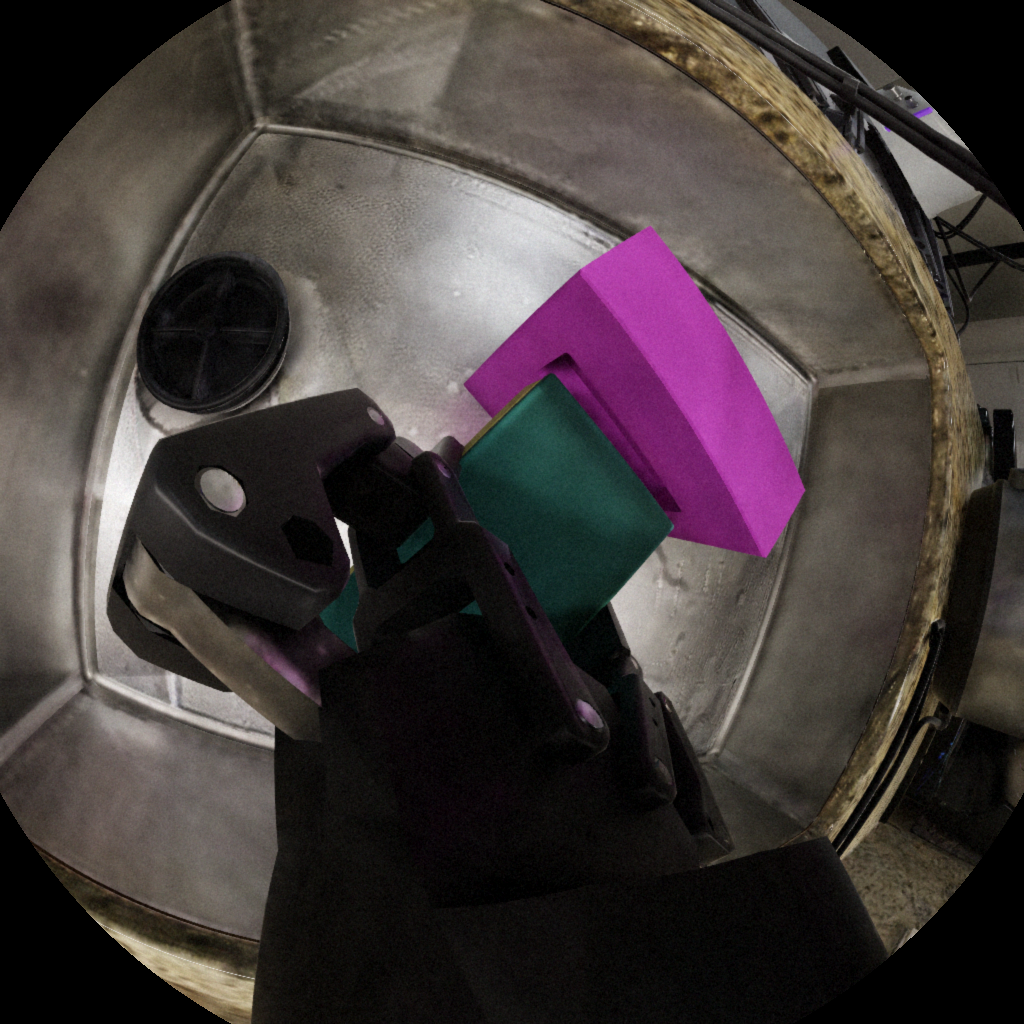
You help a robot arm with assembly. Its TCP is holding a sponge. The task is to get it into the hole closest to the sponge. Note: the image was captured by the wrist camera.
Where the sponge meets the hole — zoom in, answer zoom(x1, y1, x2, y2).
zoom(460, 220, 810, 570)
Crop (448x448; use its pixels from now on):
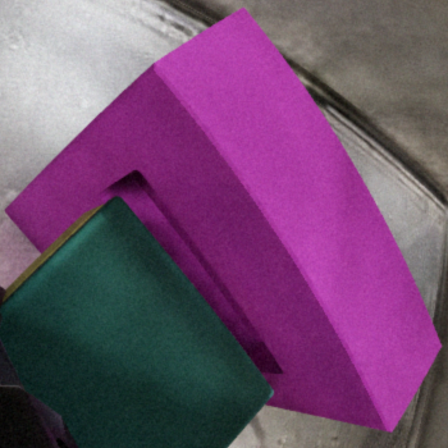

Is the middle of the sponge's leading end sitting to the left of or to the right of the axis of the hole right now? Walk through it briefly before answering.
Leading end at (184,297), hole at (193,282)
Gap along the axis ≈ 6.3 mm
Pushed straight in, it lands at (199,282)
Its miss has a component of 4.6 px right
Scale that way ≈ 3.64 px/mm
Offset = 4.6 / 3.64 = 1.3 mm
So: Right

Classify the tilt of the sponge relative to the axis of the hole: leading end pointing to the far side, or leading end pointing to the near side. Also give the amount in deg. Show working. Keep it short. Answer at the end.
If it were straight, the sponge would be seen about 65° from end-on
It's seen about 71° from end-on
Its tail end leans 71 - 65 = 6° to the far side, so its leading end points to the near side
So: Near side, 6°
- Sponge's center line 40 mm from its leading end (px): (82,406)
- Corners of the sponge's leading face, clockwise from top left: (86,208), (120,192), (279,391), (230,376)
